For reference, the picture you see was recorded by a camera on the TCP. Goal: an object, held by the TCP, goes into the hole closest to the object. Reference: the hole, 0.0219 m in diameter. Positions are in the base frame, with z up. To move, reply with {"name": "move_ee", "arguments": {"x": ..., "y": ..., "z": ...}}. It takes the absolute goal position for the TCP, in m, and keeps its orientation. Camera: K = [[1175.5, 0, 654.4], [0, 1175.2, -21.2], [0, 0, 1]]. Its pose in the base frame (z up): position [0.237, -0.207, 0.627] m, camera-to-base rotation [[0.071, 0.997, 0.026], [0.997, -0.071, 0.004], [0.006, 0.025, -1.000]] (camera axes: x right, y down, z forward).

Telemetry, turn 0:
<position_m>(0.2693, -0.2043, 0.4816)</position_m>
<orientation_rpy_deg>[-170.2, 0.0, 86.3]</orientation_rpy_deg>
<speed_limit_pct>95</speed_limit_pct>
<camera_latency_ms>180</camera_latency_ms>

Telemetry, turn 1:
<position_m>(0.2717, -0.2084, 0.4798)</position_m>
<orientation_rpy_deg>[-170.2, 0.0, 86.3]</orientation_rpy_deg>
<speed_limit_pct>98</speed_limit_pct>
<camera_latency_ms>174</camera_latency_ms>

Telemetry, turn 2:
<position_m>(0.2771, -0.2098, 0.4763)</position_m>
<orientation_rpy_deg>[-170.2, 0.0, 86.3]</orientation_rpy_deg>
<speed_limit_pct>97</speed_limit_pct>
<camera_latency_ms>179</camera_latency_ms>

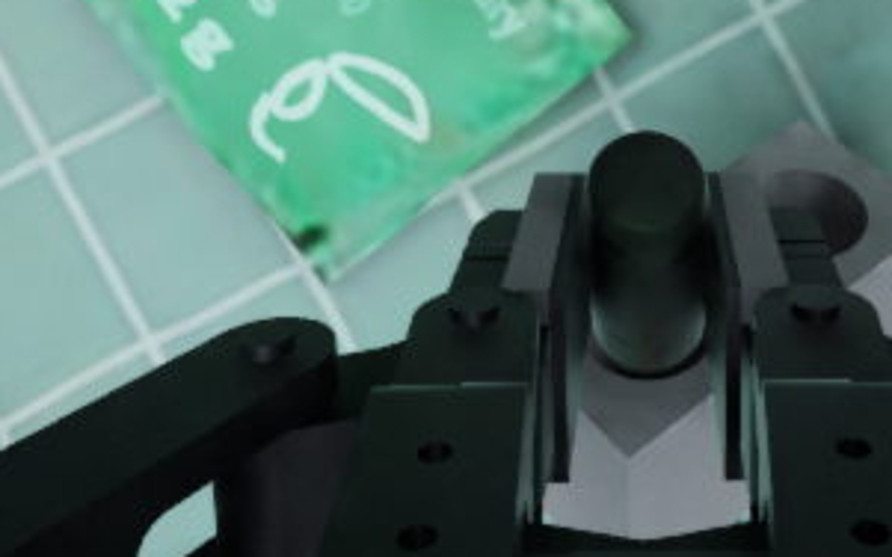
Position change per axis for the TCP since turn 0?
(0.0078, -0.0055, -0.0053)
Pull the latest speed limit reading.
97%
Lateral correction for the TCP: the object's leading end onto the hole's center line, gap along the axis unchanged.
{"name": "move_ee", "arguments": {"x": 0.2717, "y": -0.2096, "z": 0.4677}}
